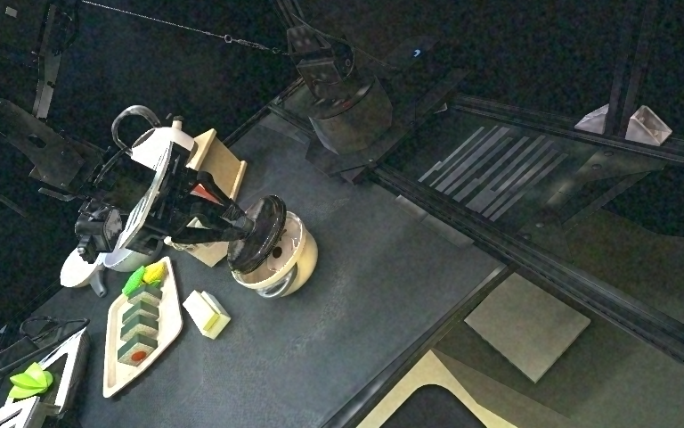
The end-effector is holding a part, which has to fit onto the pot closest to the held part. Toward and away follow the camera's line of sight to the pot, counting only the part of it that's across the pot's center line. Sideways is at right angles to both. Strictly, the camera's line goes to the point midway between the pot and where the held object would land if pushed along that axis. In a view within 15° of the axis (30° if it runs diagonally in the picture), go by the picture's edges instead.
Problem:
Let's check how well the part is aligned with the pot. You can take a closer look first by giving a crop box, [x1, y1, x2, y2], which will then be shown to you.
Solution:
[160, 170, 320, 330]
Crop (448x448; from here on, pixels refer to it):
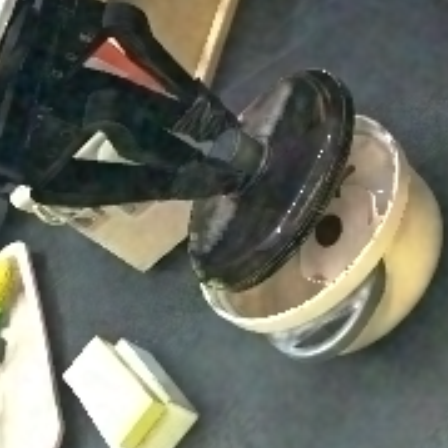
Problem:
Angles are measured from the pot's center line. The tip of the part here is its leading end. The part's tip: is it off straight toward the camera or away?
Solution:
Toward, by 7°.
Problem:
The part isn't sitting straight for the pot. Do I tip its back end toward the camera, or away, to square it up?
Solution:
Toward
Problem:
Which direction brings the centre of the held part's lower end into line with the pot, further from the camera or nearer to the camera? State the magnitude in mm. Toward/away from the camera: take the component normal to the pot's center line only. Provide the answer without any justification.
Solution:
9.9 mm nearer
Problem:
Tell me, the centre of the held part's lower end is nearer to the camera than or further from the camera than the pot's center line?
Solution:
Further
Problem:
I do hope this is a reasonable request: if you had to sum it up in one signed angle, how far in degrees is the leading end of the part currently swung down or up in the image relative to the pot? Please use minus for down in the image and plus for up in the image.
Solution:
+12°
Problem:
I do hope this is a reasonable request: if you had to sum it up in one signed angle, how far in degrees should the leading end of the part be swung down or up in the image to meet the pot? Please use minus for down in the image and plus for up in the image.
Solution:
-12°
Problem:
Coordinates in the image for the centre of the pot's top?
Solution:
(296, 210)
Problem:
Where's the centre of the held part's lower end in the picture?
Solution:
(274, 178)
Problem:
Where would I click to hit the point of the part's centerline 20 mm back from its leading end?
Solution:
(239, 160)
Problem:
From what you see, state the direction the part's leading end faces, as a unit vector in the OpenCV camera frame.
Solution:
[0.65, 0.46, 0.61]
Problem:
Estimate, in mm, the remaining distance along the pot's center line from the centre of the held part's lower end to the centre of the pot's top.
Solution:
14.8 mm
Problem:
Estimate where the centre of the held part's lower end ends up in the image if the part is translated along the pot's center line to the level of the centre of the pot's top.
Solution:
(293, 195)
